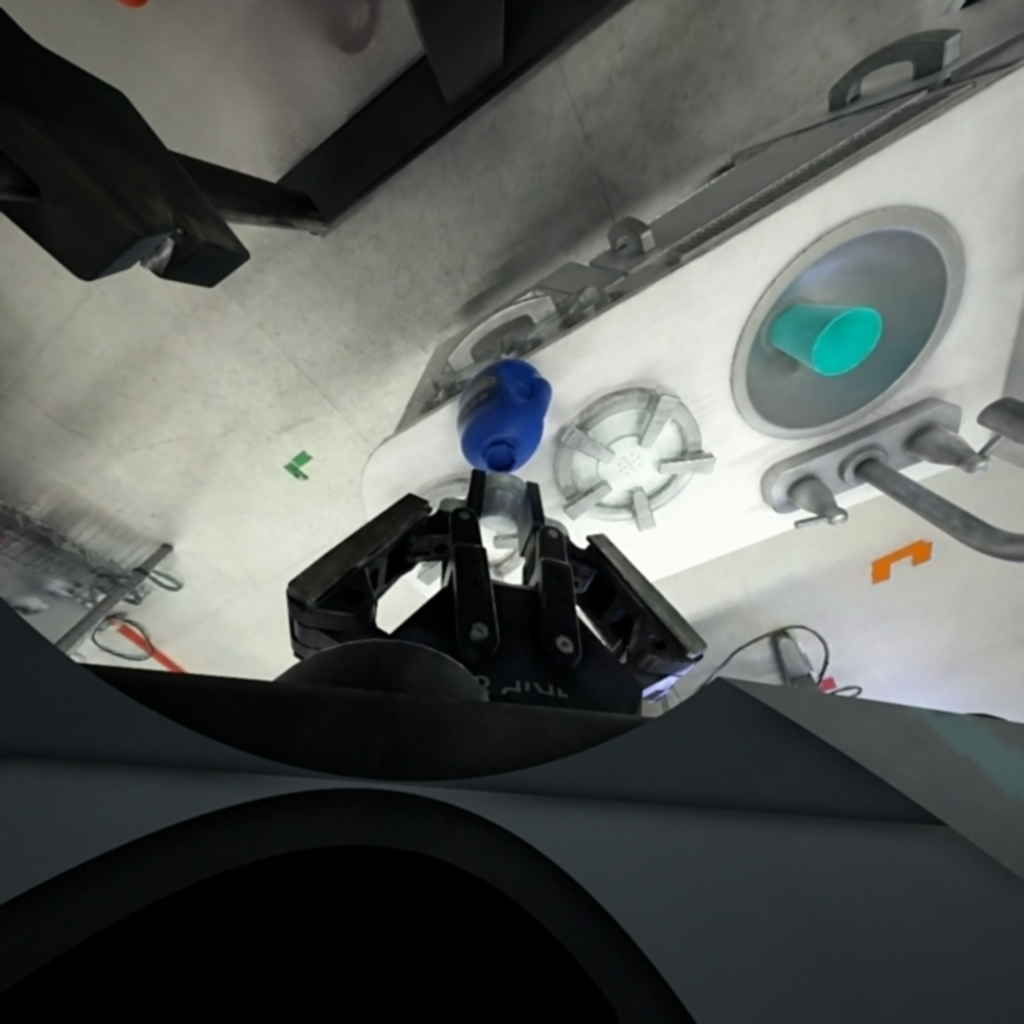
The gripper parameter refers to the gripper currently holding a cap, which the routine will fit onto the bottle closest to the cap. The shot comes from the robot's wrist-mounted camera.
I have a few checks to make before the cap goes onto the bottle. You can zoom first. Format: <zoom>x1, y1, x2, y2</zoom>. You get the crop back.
<zoom>440, 410, 570, 540</zoom>
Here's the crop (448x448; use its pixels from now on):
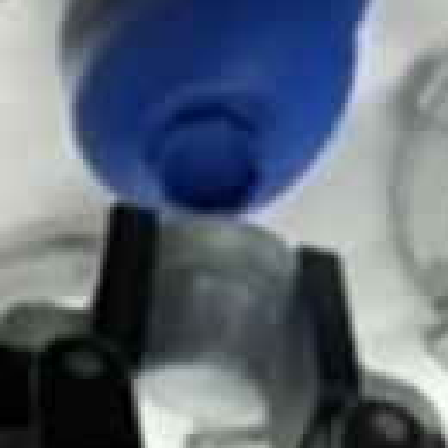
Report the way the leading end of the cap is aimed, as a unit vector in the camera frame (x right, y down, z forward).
[0.09, -0.89, 0.45]
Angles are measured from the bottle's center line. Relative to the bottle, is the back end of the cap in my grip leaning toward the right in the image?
No
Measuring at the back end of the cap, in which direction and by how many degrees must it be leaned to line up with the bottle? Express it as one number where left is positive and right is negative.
-8.1°
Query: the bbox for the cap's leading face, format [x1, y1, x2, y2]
[136, 210, 296, 296]
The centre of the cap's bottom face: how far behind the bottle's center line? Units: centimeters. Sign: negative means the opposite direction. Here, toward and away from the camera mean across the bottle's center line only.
0.00
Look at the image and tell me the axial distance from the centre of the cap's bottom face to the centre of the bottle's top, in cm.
2.66 cm
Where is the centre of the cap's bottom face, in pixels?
x=216, y=255
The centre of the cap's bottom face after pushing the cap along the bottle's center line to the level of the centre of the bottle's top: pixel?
x=212, y=172
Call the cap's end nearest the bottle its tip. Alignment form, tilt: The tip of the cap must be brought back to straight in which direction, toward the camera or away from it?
The tip must be brought back 26.6° away from the camera.
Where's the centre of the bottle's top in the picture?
x=210, y=172
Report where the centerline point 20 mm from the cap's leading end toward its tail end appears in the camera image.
x=202, y=372
